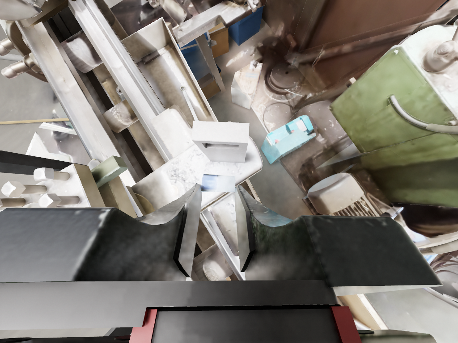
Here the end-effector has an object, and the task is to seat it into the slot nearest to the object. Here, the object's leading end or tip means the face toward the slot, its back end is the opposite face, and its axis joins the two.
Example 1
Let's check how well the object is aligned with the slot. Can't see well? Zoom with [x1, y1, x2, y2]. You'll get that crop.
[170, 110, 270, 210]
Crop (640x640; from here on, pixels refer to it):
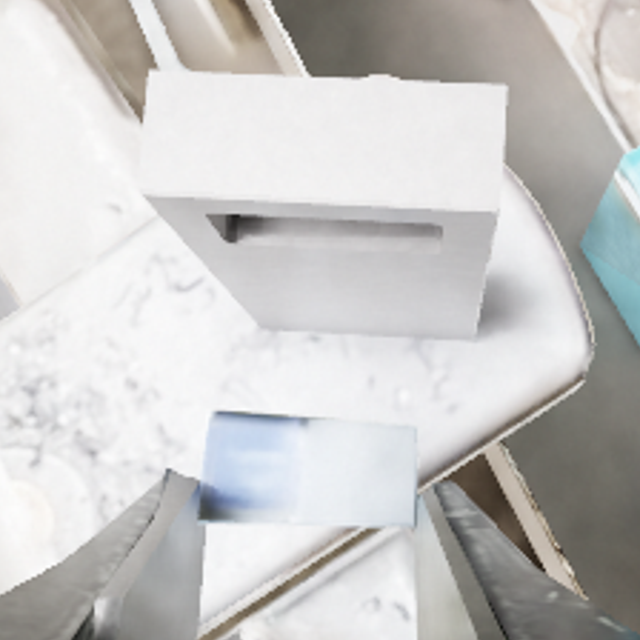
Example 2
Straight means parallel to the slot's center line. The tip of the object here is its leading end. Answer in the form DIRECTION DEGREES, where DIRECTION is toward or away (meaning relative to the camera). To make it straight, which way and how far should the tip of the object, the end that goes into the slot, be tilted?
away 2
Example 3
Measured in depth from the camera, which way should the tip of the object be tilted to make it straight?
Away from the camera
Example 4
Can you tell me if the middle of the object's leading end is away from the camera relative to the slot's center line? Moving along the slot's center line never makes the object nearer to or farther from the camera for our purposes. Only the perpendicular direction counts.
yes
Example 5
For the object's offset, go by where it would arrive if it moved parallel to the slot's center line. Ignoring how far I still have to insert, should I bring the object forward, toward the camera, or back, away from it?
I should bring it forward.
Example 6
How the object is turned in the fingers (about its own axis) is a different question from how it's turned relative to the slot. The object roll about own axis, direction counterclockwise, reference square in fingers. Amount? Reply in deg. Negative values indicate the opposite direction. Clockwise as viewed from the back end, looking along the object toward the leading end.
-1
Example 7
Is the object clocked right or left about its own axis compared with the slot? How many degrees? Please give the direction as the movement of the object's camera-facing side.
right, 7 degrees
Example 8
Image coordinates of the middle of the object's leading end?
(313, 419)
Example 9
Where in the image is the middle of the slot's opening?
(328, 234)
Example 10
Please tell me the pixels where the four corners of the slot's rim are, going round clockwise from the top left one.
(202, 212), (443, 224), (442, 254), (226, 243)
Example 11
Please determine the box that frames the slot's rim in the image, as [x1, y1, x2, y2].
[202, 212, 443, 254]
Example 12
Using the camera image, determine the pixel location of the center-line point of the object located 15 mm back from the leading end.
(305, 526)
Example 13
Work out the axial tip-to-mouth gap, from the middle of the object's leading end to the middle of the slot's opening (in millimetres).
23.6 mm
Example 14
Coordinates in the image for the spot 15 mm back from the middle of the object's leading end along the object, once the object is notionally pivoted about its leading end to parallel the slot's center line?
(305, 526)
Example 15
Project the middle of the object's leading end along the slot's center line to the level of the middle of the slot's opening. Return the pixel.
(325, 255)
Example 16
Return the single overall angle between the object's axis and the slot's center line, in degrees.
2 degrees
